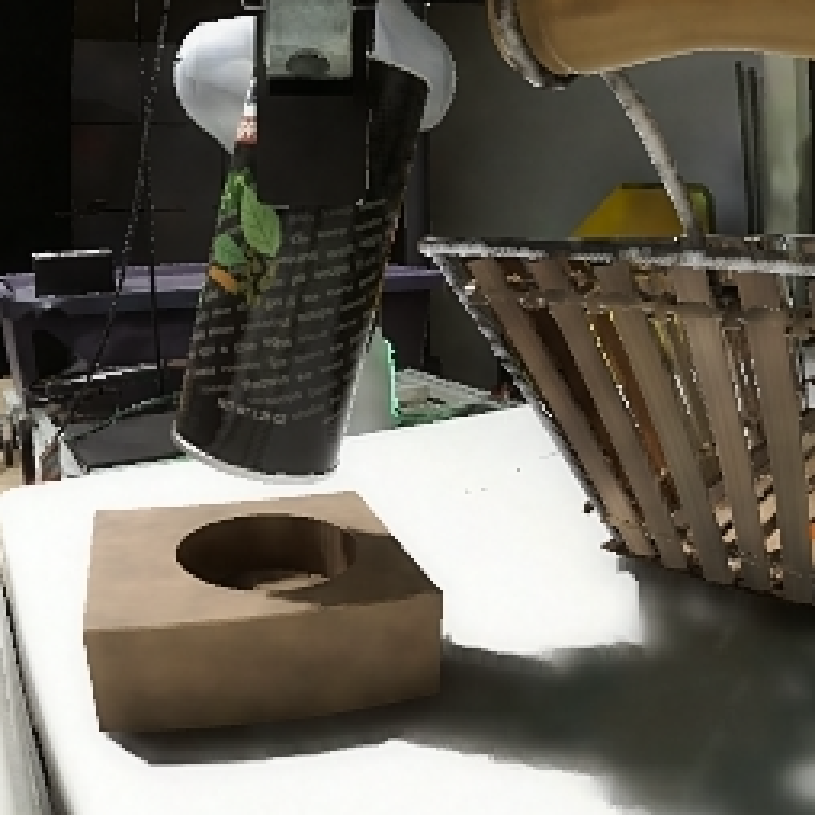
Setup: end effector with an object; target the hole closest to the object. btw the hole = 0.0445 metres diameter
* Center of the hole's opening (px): (267, 548)
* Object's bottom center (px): (254, 450)
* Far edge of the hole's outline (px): (265, 514)
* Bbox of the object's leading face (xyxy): [171, 419, 336, 486]
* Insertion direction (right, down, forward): [0.01, 0.99, 0.12]
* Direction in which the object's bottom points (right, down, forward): [-0.23, 0.96, 0.12]
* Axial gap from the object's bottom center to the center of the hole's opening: 24.6 mm
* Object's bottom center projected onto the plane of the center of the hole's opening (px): (258, 544)
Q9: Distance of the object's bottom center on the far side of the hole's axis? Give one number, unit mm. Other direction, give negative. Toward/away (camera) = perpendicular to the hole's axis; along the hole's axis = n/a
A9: +2.7
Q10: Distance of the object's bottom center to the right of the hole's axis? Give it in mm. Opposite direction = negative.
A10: -2.1
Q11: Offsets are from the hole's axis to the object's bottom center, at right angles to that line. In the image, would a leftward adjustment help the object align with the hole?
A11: No
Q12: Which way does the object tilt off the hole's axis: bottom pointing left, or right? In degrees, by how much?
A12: 14° left
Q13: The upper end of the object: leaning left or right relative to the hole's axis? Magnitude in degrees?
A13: 14° right
